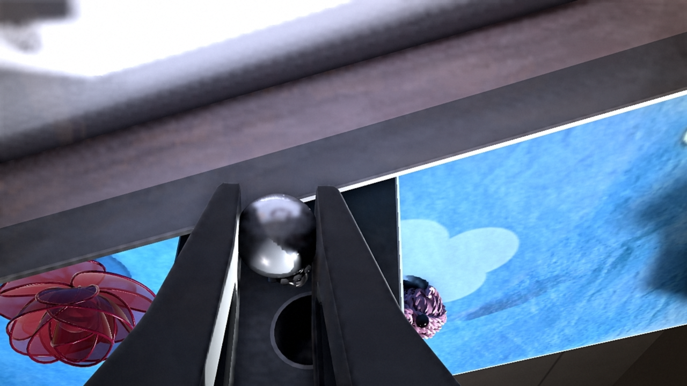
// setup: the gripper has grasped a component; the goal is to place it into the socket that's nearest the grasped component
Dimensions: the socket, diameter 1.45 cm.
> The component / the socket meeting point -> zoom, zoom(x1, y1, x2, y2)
zoom(210, 166, 430, 386)
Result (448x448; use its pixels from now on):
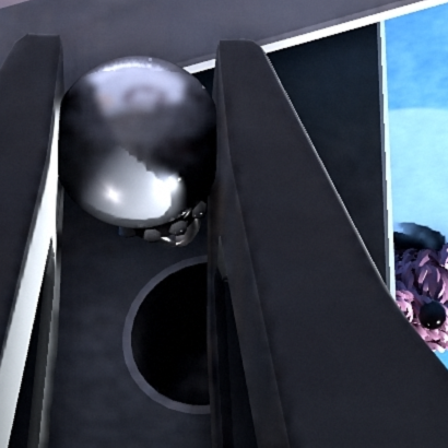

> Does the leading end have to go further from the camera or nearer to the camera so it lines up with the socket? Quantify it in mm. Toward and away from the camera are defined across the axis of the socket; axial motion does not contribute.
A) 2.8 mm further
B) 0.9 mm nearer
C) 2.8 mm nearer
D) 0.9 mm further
C

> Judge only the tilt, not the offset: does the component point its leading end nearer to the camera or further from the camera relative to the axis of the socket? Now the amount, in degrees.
nearer, 1°

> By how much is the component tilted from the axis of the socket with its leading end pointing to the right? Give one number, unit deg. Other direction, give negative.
1
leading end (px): (178, 243)
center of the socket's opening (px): (207, 331)
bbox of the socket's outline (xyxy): [131, 262, 284, 405]
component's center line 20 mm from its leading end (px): (126, 113)
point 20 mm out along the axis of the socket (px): (169, 224)
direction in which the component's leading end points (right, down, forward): [0.14, 0.60, 0.78]
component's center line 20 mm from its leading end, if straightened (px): (132, 114)
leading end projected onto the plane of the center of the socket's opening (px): (200, 305)
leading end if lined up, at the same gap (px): (185, 270)
